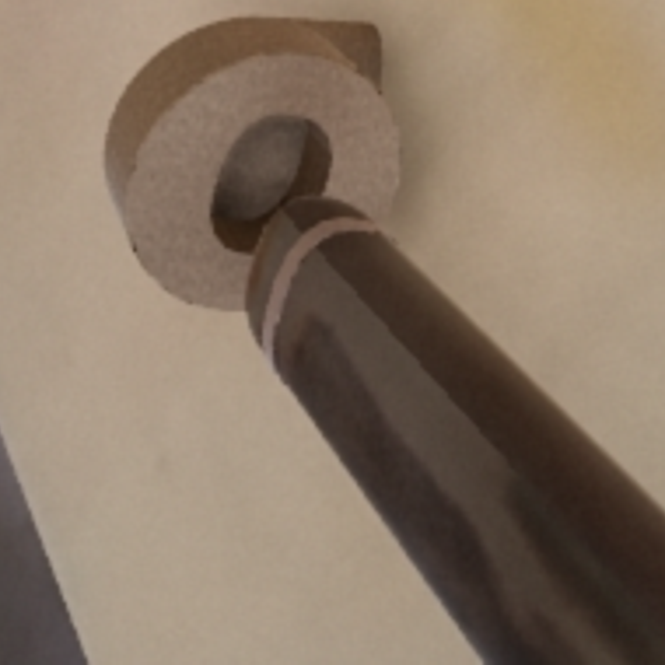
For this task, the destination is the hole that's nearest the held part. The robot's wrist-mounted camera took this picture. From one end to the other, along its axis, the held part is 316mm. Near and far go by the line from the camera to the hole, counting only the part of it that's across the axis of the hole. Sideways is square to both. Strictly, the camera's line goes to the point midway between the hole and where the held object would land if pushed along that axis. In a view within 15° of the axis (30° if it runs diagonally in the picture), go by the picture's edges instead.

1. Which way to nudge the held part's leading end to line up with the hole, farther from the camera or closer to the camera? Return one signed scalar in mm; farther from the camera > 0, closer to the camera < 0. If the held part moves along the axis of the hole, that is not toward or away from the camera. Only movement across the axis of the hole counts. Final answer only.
-0.7
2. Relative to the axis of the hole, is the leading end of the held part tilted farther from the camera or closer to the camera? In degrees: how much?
Farther, 1 degree
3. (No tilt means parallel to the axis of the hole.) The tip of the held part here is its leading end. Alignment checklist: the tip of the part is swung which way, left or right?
left
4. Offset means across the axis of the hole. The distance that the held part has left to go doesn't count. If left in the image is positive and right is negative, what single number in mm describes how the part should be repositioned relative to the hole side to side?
-4.4 mm
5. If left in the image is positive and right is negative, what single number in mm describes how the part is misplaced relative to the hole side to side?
+4.4 mm
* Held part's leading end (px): (298, 262)
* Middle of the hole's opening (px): (272, 185)
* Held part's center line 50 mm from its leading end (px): (422, 409)
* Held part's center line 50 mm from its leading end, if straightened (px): (408, 426)
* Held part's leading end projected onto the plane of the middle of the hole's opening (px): (256, 200)
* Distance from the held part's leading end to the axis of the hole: 4.5 mm
